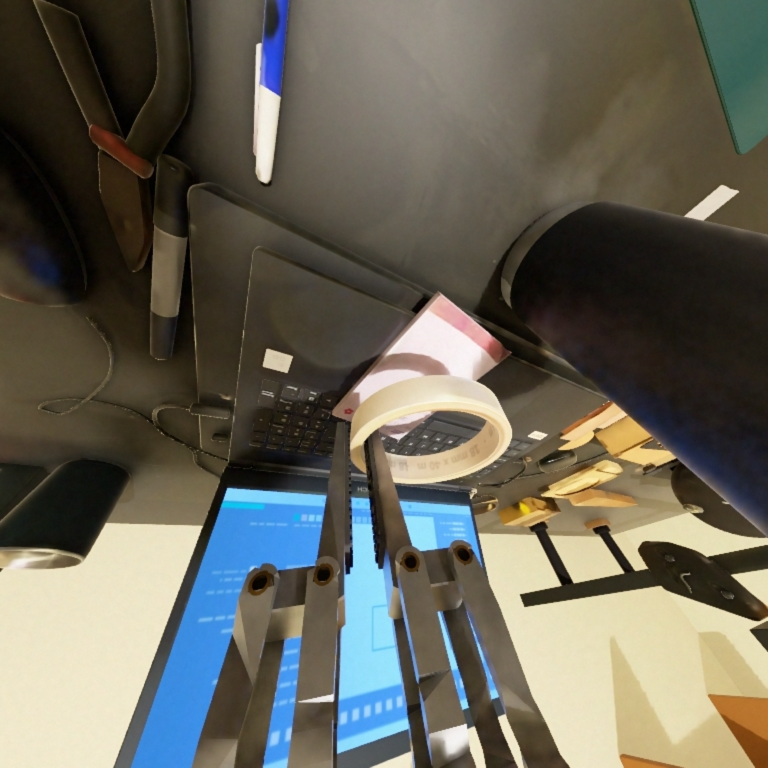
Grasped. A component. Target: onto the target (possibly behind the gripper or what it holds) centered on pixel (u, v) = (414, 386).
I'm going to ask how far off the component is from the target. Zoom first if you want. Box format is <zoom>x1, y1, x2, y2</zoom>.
<zoom>190, 100, 590, 500</zoom>
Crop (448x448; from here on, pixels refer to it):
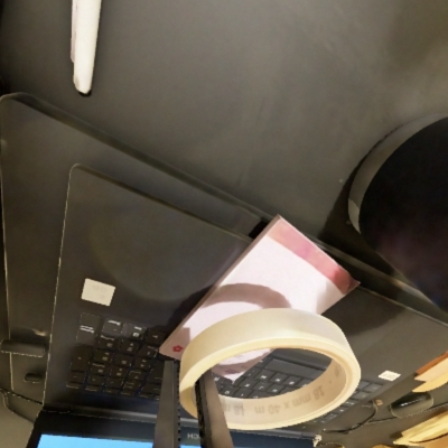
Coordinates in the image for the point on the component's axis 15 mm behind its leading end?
[265, 387]
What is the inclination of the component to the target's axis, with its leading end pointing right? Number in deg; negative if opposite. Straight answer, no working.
5
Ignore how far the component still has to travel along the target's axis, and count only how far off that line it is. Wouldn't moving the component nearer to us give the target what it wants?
No
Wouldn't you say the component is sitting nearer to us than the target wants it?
Yes
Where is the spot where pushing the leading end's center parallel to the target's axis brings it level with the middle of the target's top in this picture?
[246, 310]
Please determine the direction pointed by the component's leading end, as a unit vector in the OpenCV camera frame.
[-0.02, -0.69, 0.72]
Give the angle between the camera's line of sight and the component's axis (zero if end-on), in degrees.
55°
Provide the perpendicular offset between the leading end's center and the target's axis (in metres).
0.013 m
